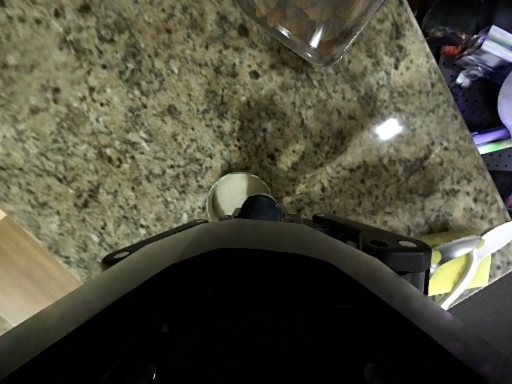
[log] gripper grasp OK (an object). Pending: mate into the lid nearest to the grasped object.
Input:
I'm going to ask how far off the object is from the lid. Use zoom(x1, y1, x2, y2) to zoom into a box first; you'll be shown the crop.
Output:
zoom(170, 110, 370, 310)
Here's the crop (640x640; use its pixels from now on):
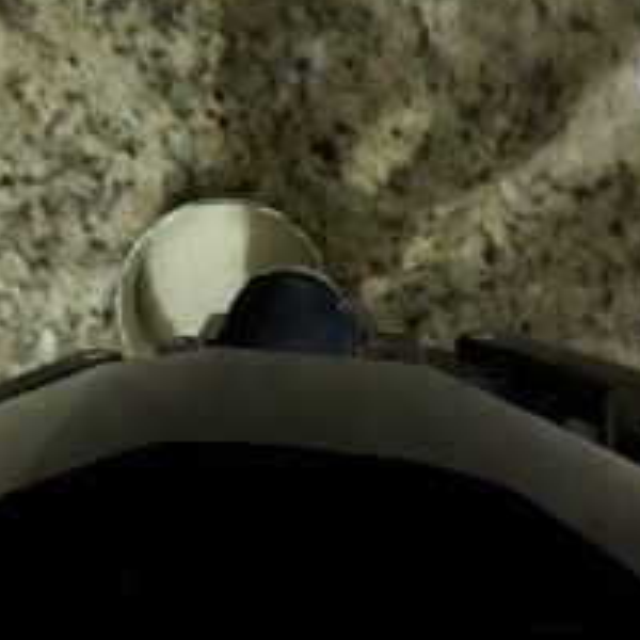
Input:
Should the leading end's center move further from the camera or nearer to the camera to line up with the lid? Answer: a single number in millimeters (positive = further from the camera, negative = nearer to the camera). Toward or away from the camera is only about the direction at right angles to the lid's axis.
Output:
-3
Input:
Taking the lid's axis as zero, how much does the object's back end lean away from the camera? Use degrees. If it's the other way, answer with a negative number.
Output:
-1
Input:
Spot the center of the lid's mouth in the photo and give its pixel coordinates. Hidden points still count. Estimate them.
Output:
[224, 307]
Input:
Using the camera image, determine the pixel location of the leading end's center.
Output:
[289, 323]
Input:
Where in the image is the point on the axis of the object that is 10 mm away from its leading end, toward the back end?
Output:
[288, 332]
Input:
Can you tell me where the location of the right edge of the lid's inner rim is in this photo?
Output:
[327, 312]
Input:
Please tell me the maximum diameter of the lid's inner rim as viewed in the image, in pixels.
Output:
208 px
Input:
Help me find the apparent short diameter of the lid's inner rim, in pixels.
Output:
198 px
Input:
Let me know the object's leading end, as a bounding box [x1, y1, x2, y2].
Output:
[229, 264, 349, 380]
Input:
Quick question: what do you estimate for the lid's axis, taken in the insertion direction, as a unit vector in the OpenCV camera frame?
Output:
[-0.02, -0.16, 0.99]
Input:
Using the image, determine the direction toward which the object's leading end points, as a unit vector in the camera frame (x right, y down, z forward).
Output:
[0.05, -0.14, 0.99]
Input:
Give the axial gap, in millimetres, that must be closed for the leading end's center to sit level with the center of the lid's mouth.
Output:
Can't tell exactly at this size: roughly 0 to 8 mm. A closer look would help.
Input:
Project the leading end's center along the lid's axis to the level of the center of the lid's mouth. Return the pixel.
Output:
[288, 320]
